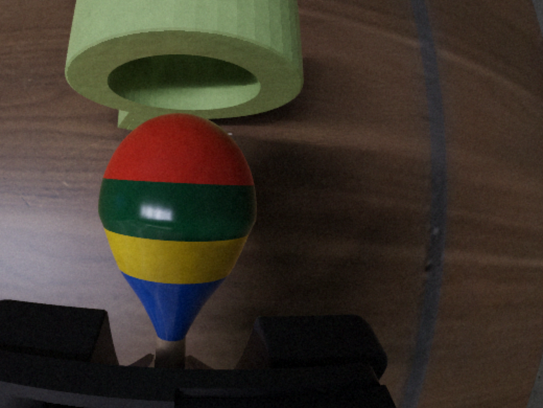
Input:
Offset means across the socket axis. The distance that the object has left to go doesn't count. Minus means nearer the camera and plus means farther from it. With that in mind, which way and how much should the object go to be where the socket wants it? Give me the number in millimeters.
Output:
+9.5 mm
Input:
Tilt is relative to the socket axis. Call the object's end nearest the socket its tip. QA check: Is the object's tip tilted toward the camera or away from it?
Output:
The tip is tilted 7° toward the camera.
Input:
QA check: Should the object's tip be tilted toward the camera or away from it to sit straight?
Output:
The tip should be tilted 7° away from the camera.
